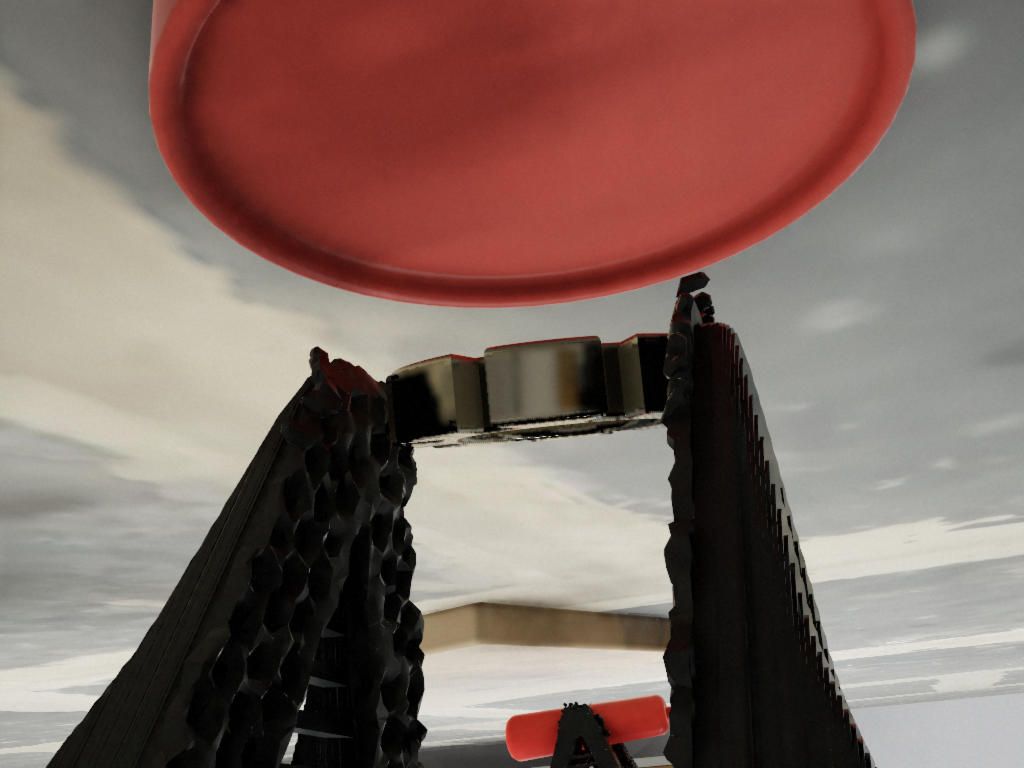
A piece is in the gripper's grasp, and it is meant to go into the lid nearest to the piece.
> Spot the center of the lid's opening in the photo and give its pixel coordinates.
[534, 152]

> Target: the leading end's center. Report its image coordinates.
[555, 362]

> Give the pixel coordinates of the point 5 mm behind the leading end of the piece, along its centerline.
[560, 408]

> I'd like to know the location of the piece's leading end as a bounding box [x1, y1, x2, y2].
[385, 332, 727, 386]

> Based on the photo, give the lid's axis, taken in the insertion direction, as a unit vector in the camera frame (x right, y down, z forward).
[-0.08, -0.93, 0.36]

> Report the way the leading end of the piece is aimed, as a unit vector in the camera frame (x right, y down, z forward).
[-0.09, -0.99, 0.11]

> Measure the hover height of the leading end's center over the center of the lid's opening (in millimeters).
31.4 mm

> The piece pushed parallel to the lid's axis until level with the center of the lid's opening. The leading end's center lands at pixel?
[530, 121]

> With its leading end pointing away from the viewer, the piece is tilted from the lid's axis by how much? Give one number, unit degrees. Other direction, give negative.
-15

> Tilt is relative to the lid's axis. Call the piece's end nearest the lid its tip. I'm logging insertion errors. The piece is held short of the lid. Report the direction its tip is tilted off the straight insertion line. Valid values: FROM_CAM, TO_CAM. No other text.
TO_CAM

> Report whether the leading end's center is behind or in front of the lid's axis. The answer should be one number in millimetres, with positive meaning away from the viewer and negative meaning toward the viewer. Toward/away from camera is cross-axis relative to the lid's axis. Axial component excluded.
-6.5
